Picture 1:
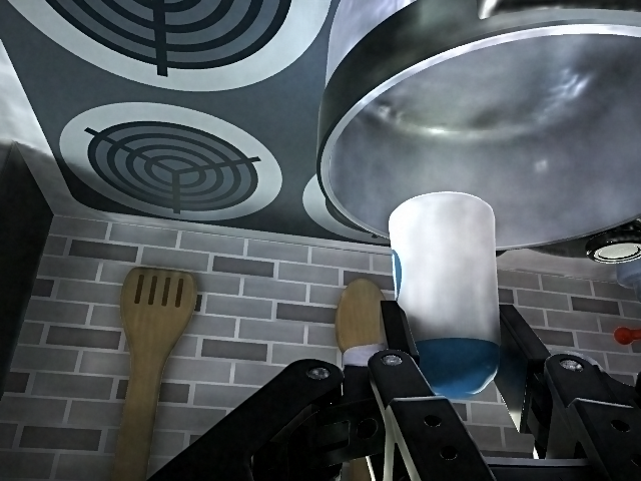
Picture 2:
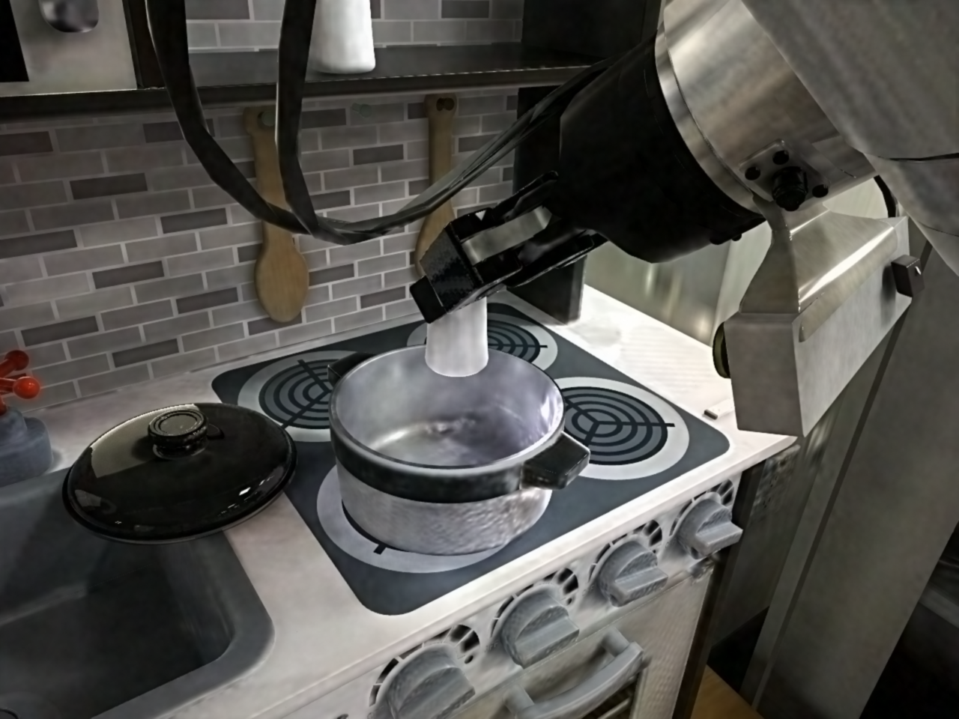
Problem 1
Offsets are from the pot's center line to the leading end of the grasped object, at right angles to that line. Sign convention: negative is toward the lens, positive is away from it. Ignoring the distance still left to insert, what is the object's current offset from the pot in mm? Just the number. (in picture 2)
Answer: 23.6

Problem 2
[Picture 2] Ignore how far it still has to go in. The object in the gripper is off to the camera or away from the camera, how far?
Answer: Away from the camera, 23.6 mm.

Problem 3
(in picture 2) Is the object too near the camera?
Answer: No

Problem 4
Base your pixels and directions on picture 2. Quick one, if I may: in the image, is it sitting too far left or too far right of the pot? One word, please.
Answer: right

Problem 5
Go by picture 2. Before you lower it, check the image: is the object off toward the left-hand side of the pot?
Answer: No

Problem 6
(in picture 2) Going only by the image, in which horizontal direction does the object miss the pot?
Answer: Rightward
